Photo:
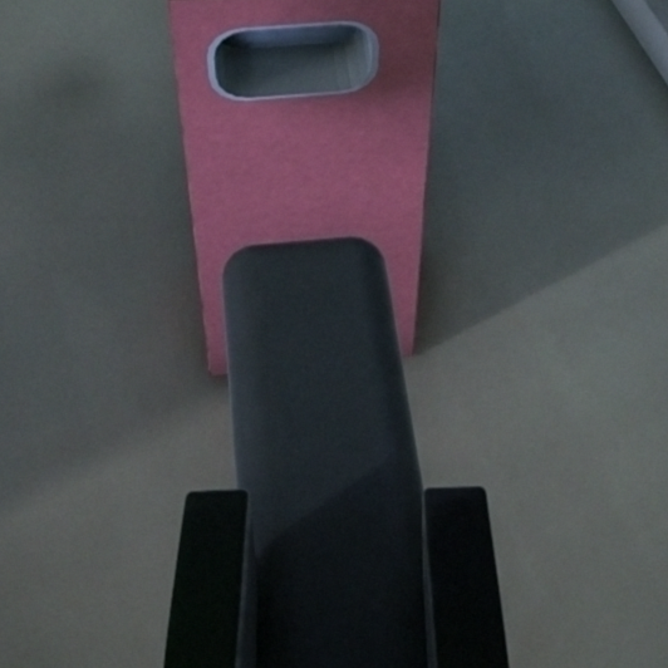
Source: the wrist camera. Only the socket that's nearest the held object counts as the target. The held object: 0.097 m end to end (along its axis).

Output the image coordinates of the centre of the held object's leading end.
(301, 256)
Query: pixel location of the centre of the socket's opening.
(293, 61)
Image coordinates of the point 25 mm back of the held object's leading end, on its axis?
(318, 399)
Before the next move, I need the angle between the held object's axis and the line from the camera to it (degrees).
52
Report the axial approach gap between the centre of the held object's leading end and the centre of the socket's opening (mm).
33
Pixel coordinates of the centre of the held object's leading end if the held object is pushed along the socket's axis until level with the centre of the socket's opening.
(282, 93)
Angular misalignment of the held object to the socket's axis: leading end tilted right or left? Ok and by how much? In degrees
0°
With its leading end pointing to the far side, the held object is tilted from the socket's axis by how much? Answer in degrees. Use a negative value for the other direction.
1
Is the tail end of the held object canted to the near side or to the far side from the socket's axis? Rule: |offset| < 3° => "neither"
neither
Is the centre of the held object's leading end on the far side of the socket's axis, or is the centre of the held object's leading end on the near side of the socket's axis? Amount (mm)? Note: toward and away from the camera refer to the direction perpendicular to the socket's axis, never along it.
7 mm to the far side
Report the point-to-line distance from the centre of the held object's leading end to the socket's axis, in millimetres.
7
